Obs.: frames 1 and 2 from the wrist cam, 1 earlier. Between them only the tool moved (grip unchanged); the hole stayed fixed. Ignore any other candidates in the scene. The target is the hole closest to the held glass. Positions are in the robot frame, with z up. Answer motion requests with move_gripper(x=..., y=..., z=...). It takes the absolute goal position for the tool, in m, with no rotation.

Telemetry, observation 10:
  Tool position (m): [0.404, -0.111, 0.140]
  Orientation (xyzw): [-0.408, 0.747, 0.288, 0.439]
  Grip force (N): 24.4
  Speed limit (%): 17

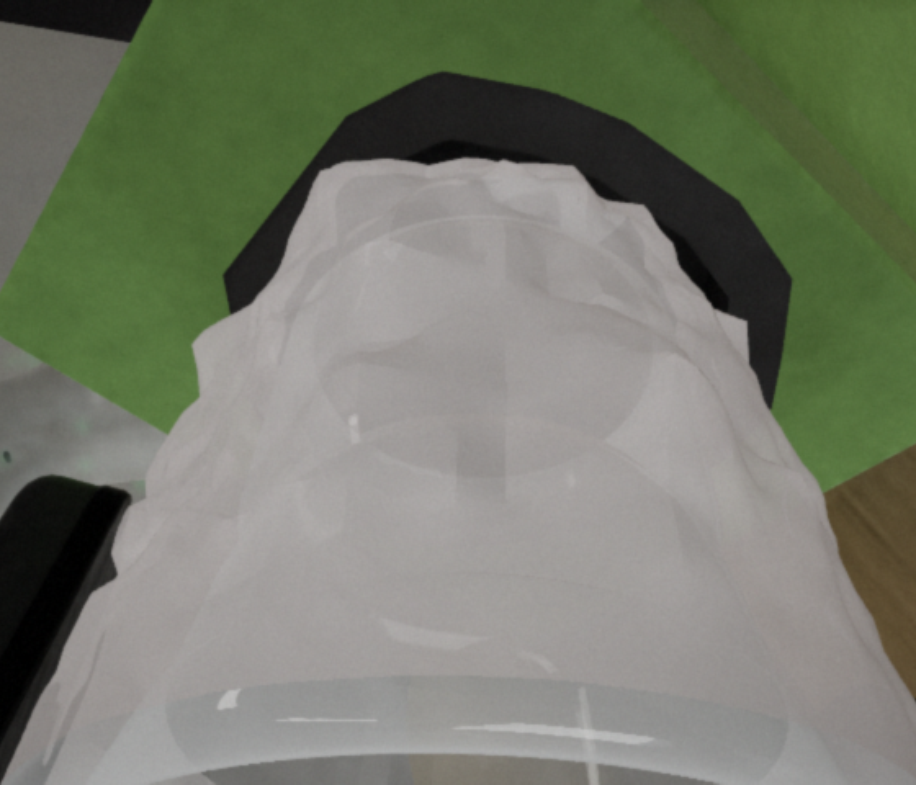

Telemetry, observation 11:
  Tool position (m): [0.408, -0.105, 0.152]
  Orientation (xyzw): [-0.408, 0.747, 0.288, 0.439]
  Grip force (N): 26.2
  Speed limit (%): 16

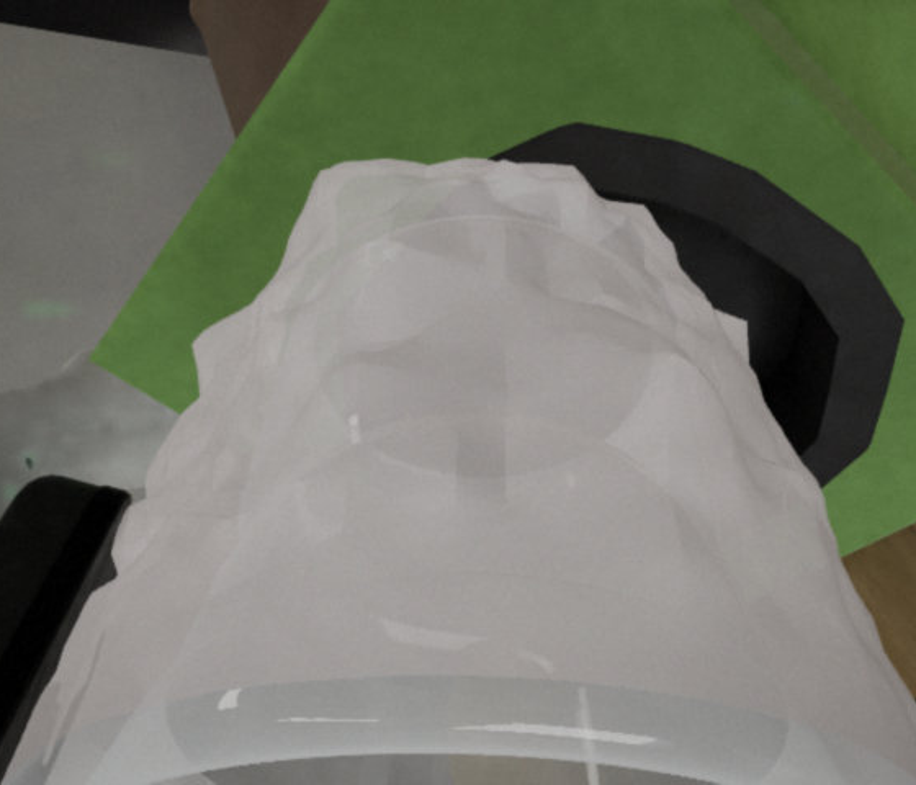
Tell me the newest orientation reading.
[-0.408, 0.747, 0.288, 0.439]
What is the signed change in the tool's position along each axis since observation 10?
[0.004, 0.006, 0.012]
